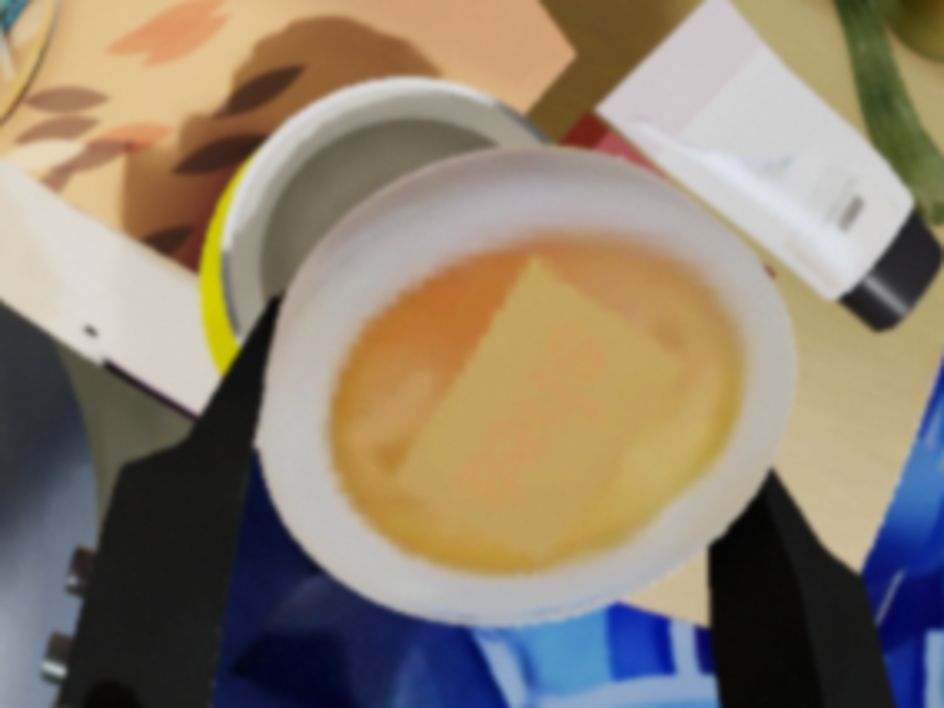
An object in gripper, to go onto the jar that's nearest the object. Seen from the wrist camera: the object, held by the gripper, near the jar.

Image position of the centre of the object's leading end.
x=521, y=383
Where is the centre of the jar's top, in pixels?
x=409, y=265
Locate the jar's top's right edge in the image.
x=603, y=266
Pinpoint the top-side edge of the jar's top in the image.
x=414, y=76
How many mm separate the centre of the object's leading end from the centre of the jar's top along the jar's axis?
Hard to tell from nearly end-on: roughly 7 to 21 mm. A side view would settle it.
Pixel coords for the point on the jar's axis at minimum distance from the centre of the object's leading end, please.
x=406, y=261
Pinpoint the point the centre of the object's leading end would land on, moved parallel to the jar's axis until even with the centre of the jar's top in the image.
x=509, y=372
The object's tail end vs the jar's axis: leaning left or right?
Right
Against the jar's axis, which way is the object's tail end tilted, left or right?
Right
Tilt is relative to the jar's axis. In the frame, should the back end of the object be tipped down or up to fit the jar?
up
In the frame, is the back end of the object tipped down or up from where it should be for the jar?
down
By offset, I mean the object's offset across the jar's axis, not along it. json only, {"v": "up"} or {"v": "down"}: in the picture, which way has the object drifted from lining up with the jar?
{"v": "down"}
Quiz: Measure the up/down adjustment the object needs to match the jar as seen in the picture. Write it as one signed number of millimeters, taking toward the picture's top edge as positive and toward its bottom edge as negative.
+16.9 mm
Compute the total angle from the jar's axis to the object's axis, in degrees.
26.2°
